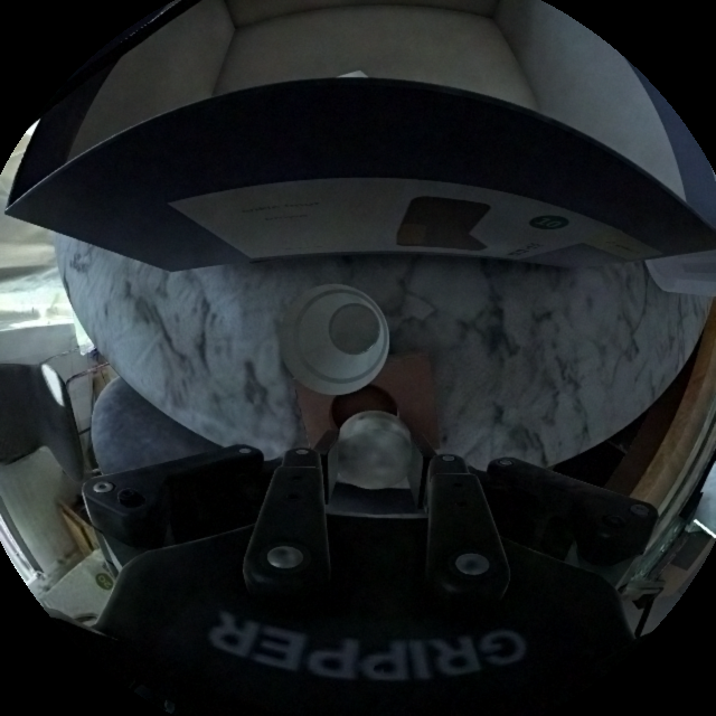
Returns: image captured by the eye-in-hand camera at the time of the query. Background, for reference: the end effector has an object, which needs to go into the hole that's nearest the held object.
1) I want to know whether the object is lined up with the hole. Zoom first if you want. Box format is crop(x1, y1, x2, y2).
crop(290, 360, 440, 510)
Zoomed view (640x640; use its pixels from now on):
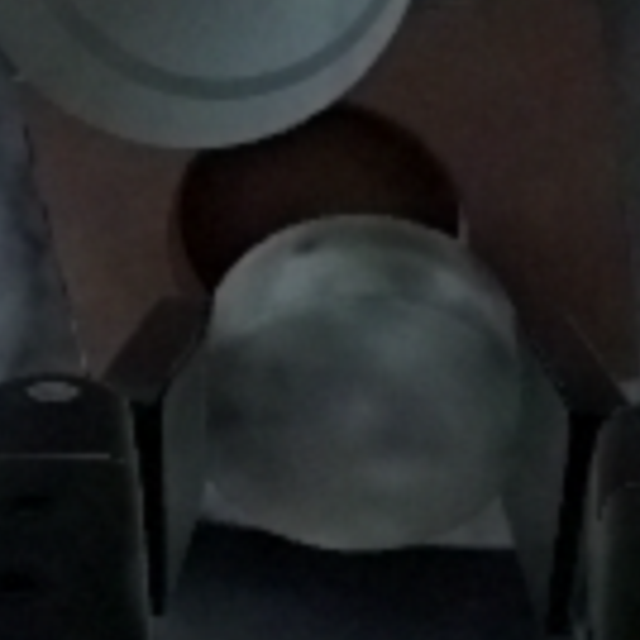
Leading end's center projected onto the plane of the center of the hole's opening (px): [361, 308]
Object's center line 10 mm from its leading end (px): [358, 400]
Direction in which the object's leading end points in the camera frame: [0.08, -0.32, 0.94]
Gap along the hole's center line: 12 mm
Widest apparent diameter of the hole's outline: 300 px
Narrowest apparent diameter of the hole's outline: 276 px

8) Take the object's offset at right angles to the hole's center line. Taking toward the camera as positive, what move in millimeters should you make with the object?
8 mm

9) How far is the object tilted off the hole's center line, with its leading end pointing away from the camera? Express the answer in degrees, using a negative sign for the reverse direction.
-10.5

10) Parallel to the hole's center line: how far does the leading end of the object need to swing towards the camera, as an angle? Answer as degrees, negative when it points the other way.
-10.5
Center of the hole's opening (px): [315, 244]
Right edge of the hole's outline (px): [465, 254]
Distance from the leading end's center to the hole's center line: 10 mm
